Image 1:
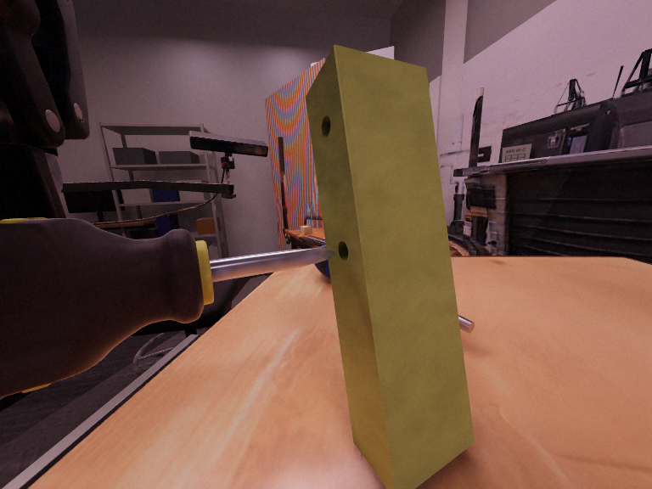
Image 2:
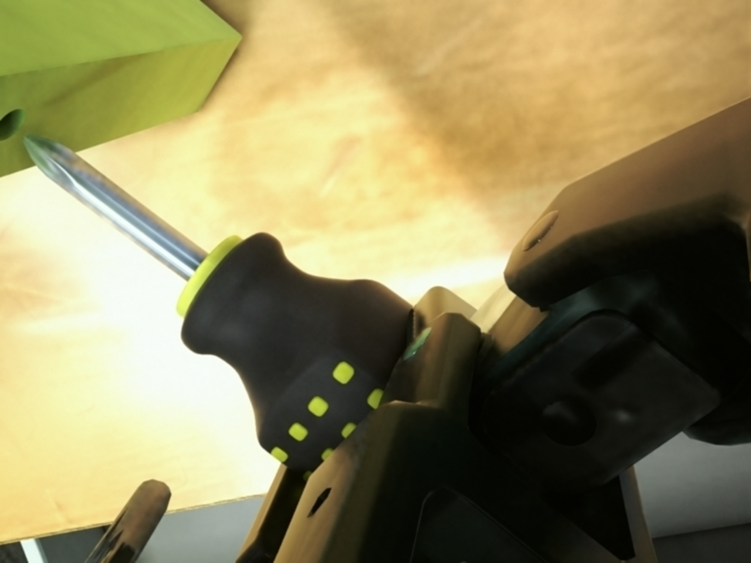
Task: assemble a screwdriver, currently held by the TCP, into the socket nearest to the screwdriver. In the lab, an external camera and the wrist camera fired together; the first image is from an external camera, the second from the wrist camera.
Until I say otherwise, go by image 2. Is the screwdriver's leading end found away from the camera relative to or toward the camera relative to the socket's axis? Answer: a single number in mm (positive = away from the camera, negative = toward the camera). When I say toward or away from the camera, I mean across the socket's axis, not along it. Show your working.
Image 2: leading end at [26, 138], socket at [9, 125]
Image 1: leading end at [334, 253], socket at [343, 250]
Let g be the gap along the axis, d the offset away from image 2's camera, and s the offset downward in image 2
s ≈ 0.0 mm
In image 2 it looks 3.2 mm out along the axis: 0.9 g + 0.43 d = 3.2
In image 1 it looks 0.2 mm across the axis (down is positive): 0.77 d - 0.64 s = 0.2
Solving: g = 3.4 mm, d = 0.3 mm
Final answer: +0.3
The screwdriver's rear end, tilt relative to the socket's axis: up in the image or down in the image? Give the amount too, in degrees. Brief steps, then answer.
Leading end at [26, 138]
50 mm back along its center line: [257, 313]
If it were straight, that would be at [251, 322]
The difference has a component of 11.0 px up in the image
At about 5.84 px/mm, that's 11.0 / 5.84 = 1.9 mm
Its rear end leans asin(1.9 / 50) = 2° that way, so its leading end points down in the image
Final answer: Up, 2°
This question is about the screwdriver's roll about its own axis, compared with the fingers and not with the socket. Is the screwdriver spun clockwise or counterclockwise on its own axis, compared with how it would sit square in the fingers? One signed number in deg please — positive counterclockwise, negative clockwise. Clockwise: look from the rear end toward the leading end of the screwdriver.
+22
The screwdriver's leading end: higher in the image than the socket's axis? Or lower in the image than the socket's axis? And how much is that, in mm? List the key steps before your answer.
Leading end at [26, 138], socket at [9, 125]
Gap along the axis ≈ 3.4 mm
Pushed straight in, it lands at [10, 125]
Its miss has a component of 0.0 px down in the image
Scale that way ≈ 5.91 px/mm
Offset = 0.0 / 5.91 = 0.0 mm
Final answer: 0.0 mm
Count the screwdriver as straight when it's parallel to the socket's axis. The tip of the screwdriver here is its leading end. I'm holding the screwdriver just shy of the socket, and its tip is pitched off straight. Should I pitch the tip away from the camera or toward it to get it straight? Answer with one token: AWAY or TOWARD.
TOWARD
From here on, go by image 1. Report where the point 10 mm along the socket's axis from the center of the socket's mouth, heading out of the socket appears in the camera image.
[317, 255]
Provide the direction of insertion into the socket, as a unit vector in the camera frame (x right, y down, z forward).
[0.90, -0.13, 0.42]
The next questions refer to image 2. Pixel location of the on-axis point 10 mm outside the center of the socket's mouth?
[55, 162]
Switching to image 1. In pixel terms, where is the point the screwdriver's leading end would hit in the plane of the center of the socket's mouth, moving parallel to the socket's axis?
[342, 251]
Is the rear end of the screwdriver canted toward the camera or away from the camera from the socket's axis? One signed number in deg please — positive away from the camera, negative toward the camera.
-4
